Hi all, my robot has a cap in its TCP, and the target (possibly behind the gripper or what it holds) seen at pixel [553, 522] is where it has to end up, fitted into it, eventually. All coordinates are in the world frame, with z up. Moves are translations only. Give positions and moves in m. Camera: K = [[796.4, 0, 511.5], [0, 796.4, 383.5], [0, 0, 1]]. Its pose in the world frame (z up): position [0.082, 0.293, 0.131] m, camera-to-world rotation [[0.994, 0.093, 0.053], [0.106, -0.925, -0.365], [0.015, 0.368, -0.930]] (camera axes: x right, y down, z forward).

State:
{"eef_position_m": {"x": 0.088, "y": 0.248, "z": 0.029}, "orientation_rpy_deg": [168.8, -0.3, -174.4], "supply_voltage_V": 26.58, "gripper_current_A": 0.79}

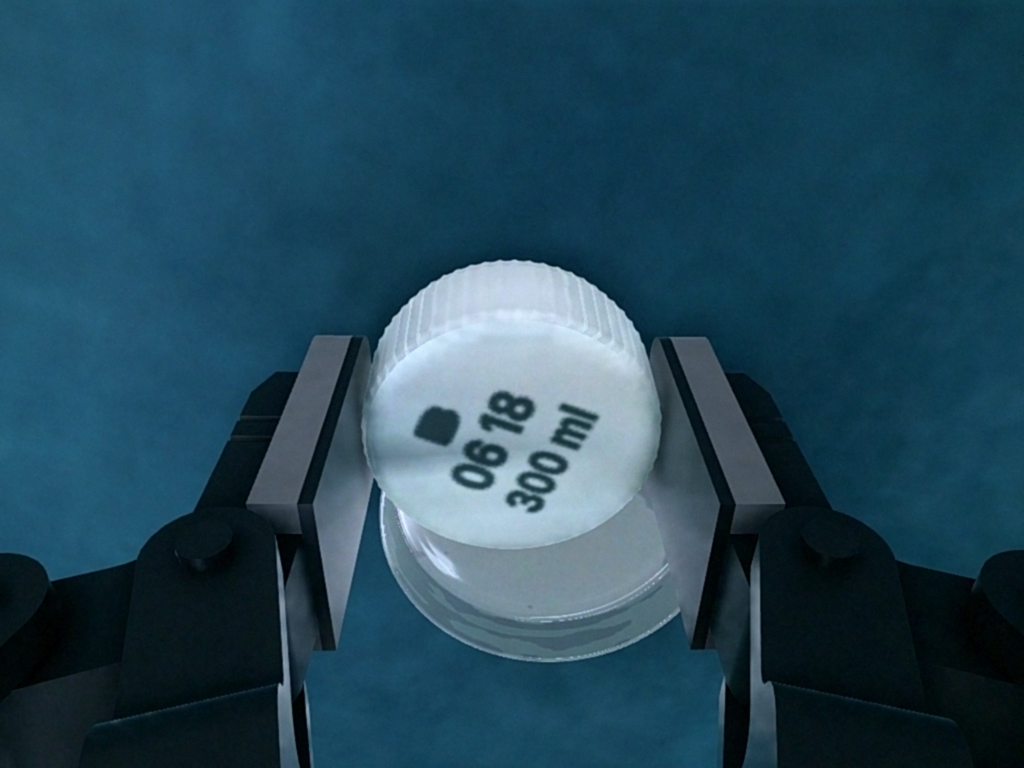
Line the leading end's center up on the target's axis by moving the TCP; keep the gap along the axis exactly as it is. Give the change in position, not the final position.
{"x": 0.011, "y": -0.029, "z": 0.000}
